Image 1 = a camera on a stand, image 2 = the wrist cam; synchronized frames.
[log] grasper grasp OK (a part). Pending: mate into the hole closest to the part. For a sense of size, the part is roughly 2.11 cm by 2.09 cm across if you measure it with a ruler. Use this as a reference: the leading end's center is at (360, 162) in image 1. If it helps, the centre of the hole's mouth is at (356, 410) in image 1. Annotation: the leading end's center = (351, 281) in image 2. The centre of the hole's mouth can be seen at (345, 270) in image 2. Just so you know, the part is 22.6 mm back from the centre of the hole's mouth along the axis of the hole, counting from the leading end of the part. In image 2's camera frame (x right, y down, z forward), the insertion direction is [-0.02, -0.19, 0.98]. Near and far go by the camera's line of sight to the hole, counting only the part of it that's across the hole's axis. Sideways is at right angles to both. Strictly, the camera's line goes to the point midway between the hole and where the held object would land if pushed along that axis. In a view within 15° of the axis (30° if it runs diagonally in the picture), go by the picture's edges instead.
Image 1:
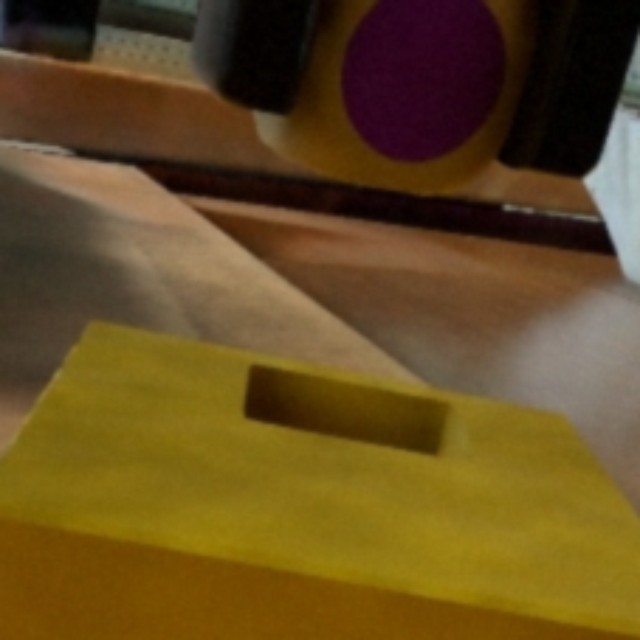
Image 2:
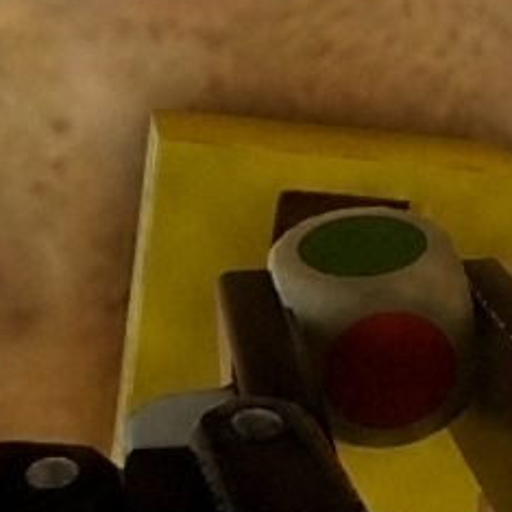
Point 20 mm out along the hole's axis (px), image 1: (402, 206)
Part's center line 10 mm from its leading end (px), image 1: (387, 56)
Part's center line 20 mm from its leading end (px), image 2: (385, 364)
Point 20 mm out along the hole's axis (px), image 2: (373, 322)
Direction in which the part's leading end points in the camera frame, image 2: [-0.03, -0.33, 0.94]
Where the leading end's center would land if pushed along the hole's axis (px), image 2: (321, 226)
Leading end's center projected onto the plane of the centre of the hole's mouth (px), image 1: (312, 386)
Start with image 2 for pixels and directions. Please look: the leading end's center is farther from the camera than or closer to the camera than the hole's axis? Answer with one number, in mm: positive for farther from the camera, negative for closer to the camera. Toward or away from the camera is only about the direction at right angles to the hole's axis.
-7.5
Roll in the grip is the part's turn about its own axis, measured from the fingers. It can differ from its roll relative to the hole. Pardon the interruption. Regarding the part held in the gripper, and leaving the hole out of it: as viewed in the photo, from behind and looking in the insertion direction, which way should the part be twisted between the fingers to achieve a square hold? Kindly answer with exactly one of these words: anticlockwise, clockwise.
clockwise
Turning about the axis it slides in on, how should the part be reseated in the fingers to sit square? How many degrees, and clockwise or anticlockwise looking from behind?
6 degrees clockwise
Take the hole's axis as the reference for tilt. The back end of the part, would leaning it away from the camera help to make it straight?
No
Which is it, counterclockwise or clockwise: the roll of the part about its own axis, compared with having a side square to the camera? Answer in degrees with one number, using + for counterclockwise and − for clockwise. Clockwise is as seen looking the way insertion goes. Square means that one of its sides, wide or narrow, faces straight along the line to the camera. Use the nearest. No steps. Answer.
-15
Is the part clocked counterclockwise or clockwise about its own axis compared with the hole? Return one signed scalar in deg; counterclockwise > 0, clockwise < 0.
15
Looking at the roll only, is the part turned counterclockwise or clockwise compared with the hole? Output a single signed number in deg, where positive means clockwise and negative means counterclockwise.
-15
